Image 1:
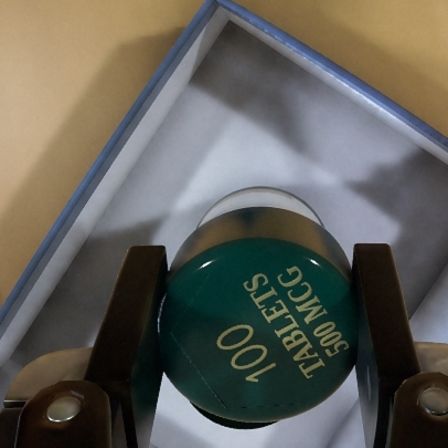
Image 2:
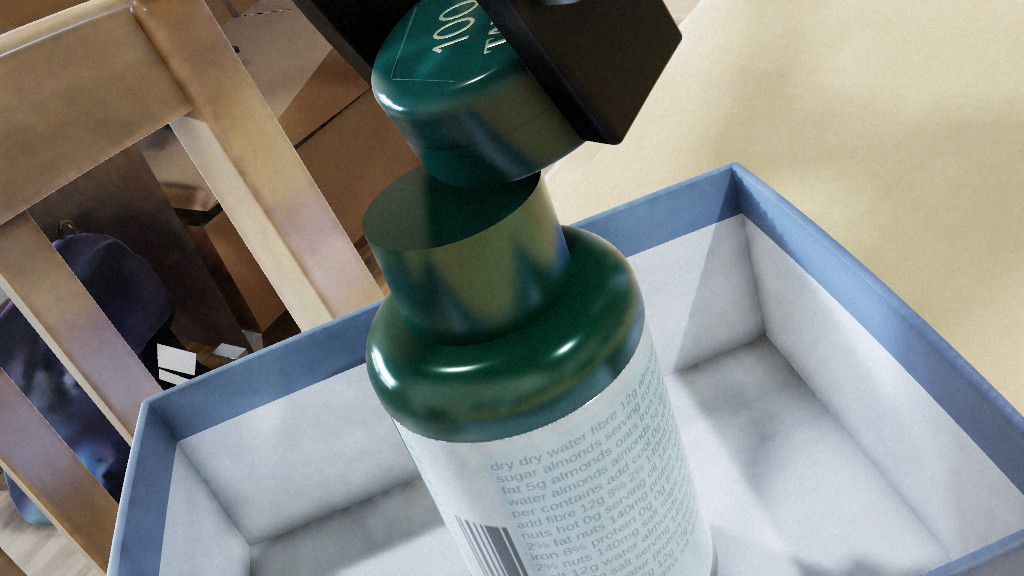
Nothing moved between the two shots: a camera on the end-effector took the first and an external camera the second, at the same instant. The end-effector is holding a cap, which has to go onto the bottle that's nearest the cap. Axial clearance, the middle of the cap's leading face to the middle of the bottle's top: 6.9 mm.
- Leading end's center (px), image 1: (261, 290)
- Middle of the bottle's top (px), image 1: (246, 362)
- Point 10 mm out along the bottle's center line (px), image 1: (244, 381)
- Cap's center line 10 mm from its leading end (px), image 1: (259, 316)
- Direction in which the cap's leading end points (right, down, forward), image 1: [-0.05, -0.28, 0.96]
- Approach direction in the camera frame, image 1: [-0.05, -0.06, 1.00]
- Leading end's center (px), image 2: (525, 104)
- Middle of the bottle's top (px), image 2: (450, 194)
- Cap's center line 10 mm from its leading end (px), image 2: (498, 57)
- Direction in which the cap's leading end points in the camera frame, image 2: [0.44, 0.63, 0.64]
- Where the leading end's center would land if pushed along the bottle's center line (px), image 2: (537, 140)
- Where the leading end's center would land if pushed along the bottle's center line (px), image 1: (262, 281)
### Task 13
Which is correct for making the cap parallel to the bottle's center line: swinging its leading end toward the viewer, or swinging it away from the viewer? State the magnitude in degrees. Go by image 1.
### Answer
Away, 13.1°
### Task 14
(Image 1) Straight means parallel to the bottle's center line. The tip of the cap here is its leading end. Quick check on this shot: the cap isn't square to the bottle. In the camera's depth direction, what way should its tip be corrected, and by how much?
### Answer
Away from the camera, 13.1°
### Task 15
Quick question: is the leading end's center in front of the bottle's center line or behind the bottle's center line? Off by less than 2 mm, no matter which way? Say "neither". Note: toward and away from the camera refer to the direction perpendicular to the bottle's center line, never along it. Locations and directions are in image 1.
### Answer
In front
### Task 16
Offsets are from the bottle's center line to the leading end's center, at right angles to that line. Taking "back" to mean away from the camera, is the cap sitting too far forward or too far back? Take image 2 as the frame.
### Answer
too far back
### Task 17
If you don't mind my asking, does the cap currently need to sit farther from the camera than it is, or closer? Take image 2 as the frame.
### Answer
closer
